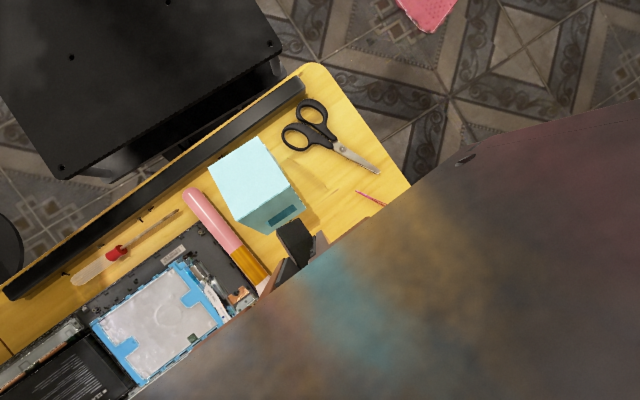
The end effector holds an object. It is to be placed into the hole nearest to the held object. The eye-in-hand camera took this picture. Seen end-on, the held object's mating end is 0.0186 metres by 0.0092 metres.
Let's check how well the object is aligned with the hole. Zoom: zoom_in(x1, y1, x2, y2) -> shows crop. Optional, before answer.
zoom_in(220, 170, 330, 280)
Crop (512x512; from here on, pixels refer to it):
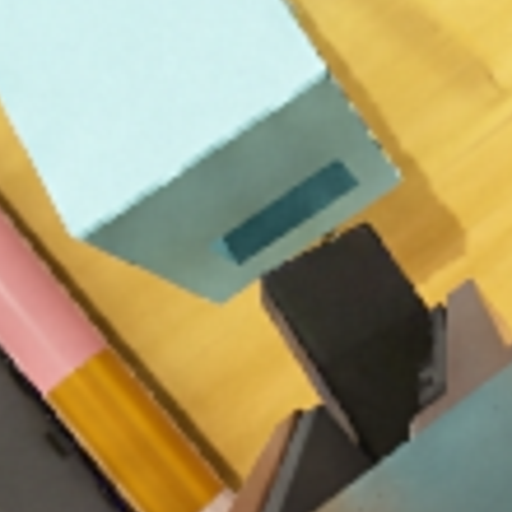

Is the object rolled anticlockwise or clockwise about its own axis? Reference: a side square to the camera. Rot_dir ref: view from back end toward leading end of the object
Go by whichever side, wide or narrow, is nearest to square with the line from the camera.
clockwise

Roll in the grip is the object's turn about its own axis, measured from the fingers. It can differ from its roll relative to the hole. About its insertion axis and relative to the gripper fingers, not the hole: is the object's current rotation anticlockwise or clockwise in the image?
clockwise

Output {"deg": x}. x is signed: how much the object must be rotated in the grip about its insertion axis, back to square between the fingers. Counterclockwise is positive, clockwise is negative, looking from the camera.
{"deg": 27}

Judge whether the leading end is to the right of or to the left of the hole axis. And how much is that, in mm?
left, 0.2 mm

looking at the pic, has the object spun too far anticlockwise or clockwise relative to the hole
clockwise

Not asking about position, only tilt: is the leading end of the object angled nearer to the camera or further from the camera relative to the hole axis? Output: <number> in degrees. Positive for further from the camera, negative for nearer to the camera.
0

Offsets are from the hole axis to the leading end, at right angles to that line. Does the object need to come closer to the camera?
No.

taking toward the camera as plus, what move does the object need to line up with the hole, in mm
-6.1 mm

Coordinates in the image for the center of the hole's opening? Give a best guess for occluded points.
x=286, y=214

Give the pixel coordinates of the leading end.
x=312, y=258

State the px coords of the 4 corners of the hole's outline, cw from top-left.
x=206, y=246, x=338, y=157, x=360, y=184, x=238, y=266

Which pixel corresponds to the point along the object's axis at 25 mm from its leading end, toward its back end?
x=404, y=401

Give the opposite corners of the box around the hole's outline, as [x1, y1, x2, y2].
[206, 157, 360, 266]

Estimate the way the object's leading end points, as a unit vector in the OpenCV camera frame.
[-0.56, -0.76, 0.34]

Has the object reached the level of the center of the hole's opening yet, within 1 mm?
no

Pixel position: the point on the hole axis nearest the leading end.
x=320, y=268

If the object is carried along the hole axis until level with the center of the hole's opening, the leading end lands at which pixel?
x=277, y=201
